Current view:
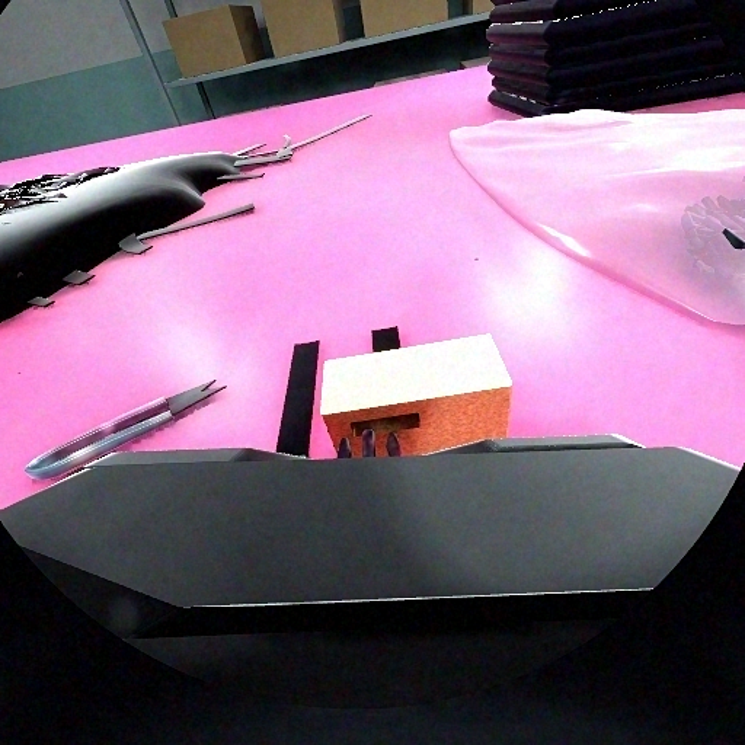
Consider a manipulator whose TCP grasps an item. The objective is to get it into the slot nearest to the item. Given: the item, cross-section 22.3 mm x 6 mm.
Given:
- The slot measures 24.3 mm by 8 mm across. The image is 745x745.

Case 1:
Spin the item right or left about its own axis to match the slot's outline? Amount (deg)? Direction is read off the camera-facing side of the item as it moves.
Left, 3°
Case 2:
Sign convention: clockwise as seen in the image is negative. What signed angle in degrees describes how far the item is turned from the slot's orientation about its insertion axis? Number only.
-3
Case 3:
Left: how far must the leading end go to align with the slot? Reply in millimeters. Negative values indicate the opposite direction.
-6
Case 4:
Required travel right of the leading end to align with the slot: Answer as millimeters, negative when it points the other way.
6
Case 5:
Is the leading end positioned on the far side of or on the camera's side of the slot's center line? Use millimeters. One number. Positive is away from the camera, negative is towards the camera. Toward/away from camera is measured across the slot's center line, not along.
0
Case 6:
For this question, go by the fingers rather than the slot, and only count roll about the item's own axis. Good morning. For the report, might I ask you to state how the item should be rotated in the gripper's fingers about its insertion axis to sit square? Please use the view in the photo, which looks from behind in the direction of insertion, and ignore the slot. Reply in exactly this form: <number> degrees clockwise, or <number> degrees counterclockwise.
6 degrees clockwise
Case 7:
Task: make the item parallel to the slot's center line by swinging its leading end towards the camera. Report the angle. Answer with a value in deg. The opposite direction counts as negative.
-1
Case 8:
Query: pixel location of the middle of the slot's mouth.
[385, 425]
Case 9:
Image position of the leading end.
[368, 432]
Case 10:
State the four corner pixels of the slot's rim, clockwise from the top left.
[349, 422], [418, 412], [420, 427], [354, 437]
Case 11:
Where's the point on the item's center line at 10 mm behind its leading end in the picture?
[369, 456]
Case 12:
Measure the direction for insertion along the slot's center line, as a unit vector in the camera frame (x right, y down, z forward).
[-0.04, -0.66, 0.75]
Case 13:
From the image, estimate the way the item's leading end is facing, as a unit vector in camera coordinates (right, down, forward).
[-0.04, -0.68, 0.74]
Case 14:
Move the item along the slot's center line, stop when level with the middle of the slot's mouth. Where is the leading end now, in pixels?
[368, 425]
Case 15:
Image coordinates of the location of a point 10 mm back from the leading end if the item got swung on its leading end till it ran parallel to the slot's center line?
[369, 455]
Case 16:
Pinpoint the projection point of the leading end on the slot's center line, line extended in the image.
[386, 431]
